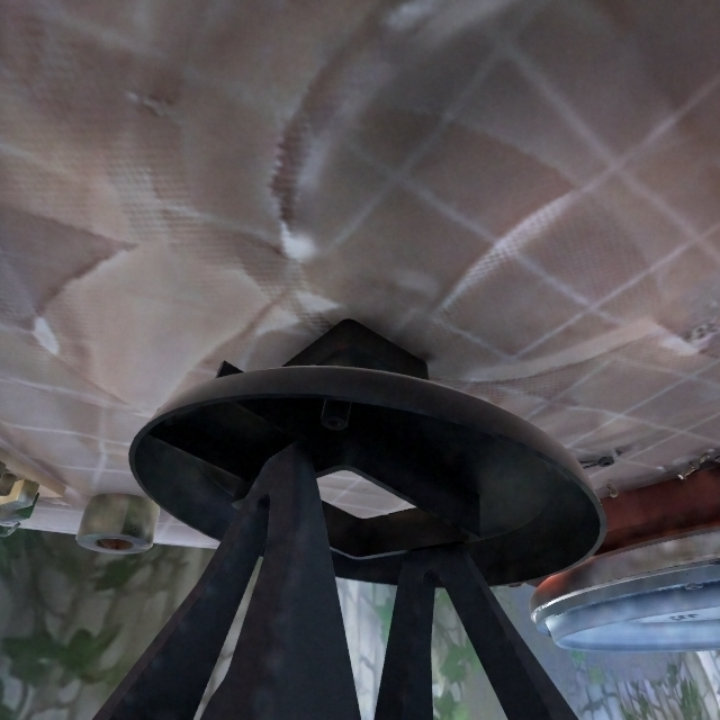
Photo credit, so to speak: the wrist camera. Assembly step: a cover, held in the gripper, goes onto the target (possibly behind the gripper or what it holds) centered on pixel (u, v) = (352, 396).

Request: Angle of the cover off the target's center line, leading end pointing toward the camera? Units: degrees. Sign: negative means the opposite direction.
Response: -1.1

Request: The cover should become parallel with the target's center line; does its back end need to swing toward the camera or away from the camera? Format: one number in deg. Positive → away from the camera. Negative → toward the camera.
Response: 1.1

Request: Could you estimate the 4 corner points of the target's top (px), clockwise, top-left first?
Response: (268, 400), (347, 344), (436, 393), (355, 436)

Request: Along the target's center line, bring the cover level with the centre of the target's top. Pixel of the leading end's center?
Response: (354, 362)

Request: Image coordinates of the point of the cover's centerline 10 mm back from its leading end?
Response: (352, 508)

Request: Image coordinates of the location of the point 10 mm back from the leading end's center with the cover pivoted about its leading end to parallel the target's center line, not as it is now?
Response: (358, 508)

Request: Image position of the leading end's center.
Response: (357, 476)

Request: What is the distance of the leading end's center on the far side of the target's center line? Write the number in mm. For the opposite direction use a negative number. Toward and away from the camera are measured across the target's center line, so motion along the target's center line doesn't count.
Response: -22.3

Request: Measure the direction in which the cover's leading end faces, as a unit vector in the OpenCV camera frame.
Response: [0.15, -0.78, 0.61]

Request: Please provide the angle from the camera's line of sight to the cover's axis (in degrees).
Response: 65.7

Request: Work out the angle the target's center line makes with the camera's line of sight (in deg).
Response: 57.3

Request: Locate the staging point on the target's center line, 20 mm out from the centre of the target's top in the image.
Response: (353, 442)

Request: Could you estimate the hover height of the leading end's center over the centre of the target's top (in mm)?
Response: 42.7
